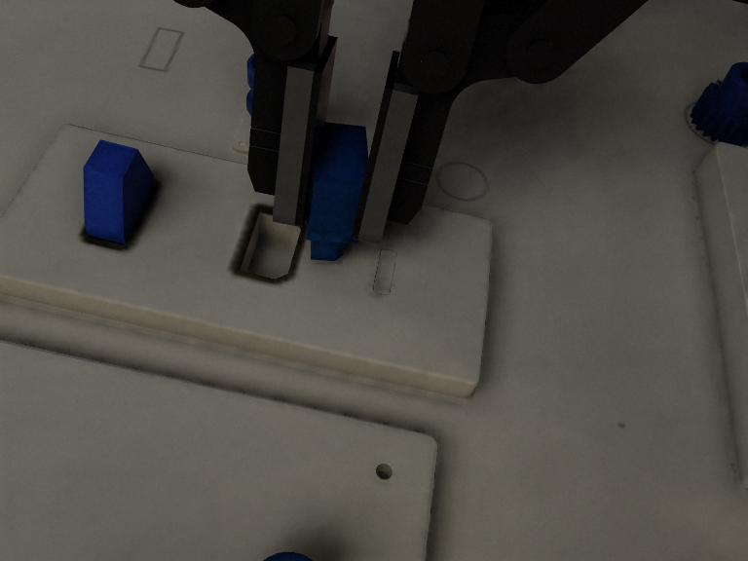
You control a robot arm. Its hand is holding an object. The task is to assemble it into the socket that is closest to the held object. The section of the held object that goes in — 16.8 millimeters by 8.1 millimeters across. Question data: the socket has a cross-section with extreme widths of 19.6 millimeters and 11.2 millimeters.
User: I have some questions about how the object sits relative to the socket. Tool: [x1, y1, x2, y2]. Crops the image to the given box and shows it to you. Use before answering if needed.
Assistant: [190, 100, 450, 360]
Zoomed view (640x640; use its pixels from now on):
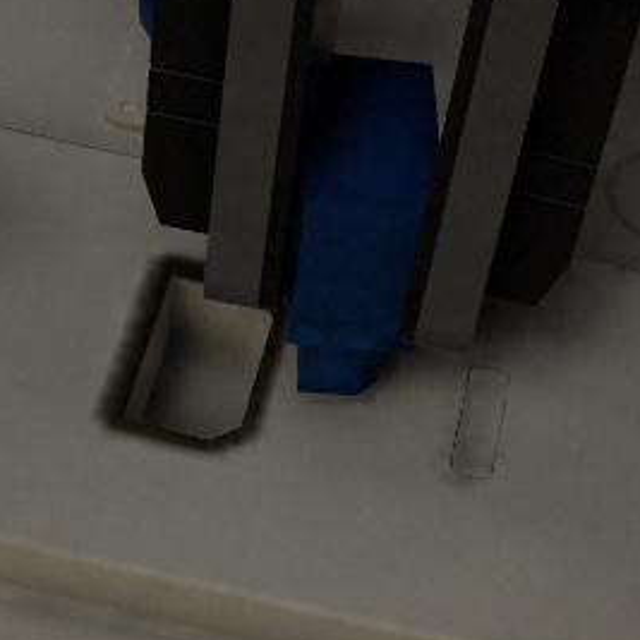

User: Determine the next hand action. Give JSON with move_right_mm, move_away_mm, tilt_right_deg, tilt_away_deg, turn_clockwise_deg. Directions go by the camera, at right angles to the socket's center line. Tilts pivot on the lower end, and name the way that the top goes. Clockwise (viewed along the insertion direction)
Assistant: {"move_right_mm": -13.0, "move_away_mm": -3.1, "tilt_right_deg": -1, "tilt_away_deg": -5, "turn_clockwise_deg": 12}

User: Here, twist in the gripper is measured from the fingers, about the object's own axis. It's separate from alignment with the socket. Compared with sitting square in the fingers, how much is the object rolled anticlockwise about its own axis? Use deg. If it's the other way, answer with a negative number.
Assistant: +10.9

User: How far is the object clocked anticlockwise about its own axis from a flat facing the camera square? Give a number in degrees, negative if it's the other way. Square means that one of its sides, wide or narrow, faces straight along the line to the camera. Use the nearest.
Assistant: +7.9

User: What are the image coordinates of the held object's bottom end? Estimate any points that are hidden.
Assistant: (336, 333)

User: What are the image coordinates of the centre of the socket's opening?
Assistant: (202, 352)

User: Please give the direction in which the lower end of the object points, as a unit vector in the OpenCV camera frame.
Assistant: [-0.17, 0.65, 0.74]

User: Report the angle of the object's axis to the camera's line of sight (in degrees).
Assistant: 45.1

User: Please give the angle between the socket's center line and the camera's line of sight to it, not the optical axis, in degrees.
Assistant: 38.6

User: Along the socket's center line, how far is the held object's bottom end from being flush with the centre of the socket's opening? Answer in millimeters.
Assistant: 2 mm

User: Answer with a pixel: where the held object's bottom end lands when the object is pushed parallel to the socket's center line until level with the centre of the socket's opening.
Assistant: (335, 342)

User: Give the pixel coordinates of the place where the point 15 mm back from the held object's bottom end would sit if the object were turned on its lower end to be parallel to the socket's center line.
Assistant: (351, 231)
